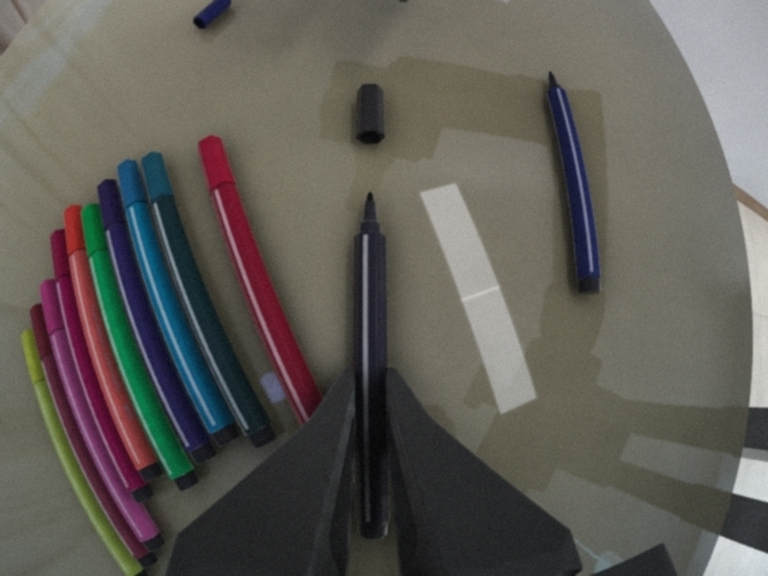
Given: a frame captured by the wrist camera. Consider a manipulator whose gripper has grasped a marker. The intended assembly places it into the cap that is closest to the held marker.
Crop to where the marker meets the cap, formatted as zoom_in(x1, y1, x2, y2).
zoom_in(280, 120, 500, 340)
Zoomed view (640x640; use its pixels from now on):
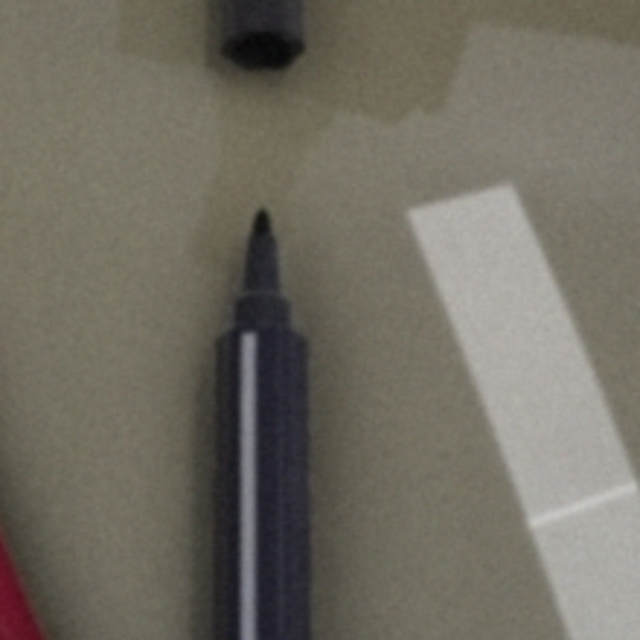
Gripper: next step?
It's lined up and straight, so guide it straight in.
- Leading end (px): (262, 207)
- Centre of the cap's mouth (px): (263, 50)
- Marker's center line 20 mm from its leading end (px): (261, 357)
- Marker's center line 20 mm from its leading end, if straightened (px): (264, 359)
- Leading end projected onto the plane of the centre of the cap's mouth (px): (260, 47)
